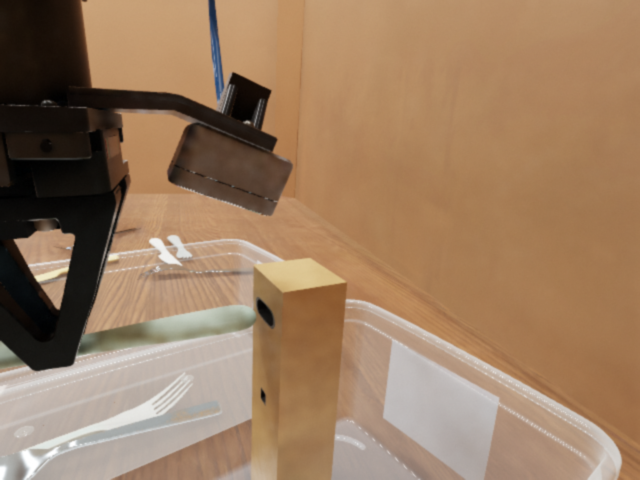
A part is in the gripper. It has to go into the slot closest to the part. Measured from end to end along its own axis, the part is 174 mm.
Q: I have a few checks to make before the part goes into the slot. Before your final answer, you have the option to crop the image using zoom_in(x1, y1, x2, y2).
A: zoom_in(60, 200, 330, 470)
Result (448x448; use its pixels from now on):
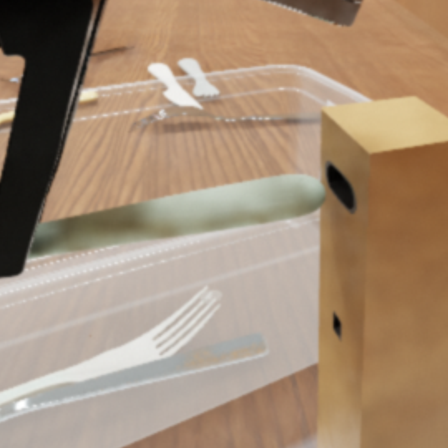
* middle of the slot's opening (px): [339, 186]
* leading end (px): [323, 189]
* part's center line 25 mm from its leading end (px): [245, 203]
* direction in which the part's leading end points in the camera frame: [0.87, -0.08, 0.49]
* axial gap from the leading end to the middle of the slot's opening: 3 mm
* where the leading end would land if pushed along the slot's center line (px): [332, 187]
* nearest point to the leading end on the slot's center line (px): [331, 187]
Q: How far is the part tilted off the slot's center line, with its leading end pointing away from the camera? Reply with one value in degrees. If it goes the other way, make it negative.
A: 1
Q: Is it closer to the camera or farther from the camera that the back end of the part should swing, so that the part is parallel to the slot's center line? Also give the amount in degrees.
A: 1° farther
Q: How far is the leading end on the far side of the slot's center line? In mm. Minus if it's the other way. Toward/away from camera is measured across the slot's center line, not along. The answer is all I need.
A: 8
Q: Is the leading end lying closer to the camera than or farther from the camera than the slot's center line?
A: farther
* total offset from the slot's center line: 8 mm
